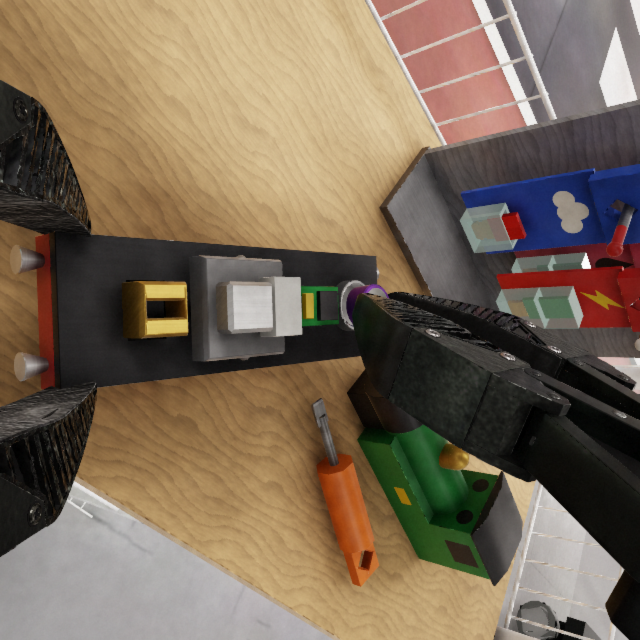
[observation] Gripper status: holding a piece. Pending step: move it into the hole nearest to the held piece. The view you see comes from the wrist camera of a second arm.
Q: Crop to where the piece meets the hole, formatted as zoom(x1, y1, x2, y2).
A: zoom(290, 230, 400, 340)
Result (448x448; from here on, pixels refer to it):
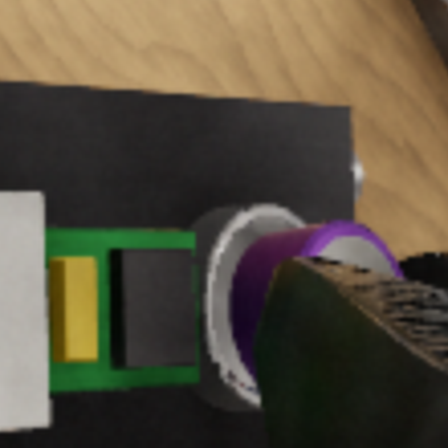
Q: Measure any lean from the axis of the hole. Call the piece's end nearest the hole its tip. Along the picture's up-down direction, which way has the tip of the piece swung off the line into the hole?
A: Downward
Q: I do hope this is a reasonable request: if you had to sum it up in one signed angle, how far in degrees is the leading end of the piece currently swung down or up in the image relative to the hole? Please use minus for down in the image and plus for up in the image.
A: -5°
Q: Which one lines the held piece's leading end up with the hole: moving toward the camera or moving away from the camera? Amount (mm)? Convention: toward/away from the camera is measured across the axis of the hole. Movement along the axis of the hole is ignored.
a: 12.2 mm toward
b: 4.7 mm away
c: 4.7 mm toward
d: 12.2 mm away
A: d
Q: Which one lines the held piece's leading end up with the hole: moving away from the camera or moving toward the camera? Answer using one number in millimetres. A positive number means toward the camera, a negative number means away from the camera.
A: -12.2
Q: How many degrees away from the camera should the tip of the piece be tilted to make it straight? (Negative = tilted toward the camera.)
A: -4°
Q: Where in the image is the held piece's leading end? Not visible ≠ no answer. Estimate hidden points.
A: (284, 317)
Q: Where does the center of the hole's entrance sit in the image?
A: (271, 306)
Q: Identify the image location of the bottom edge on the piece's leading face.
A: (292, 403)
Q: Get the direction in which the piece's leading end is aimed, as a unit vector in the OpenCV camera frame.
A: [-0.69, 0.09, 0.72]
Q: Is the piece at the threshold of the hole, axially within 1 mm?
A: no
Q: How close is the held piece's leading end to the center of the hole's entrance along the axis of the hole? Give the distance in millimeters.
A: 11.5 mm
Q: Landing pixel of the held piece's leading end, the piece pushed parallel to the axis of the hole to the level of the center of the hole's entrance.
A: (201, 320)
